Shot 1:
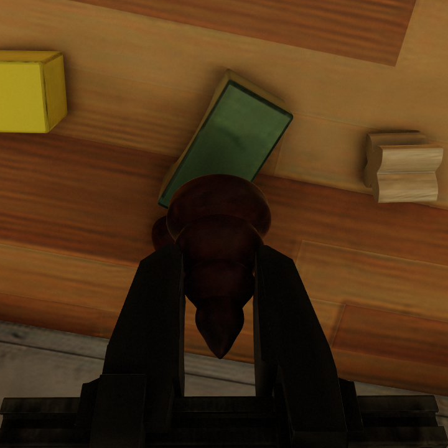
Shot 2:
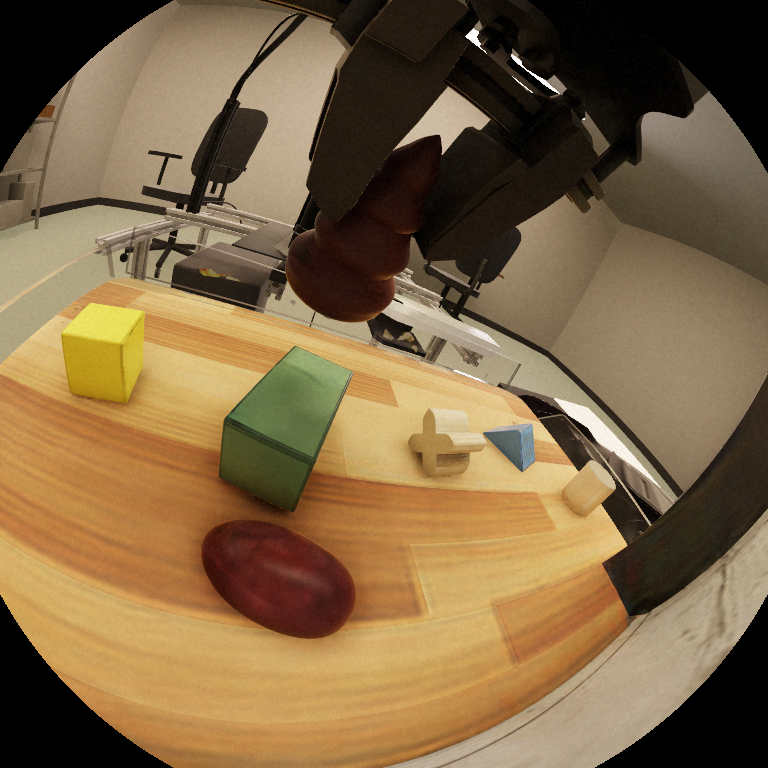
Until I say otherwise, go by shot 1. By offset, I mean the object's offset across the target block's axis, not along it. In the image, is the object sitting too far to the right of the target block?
No

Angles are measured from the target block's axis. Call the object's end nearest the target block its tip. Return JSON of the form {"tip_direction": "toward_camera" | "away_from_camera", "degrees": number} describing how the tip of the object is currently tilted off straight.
{"tip_direction": "toward_camera", "degrees": 24}
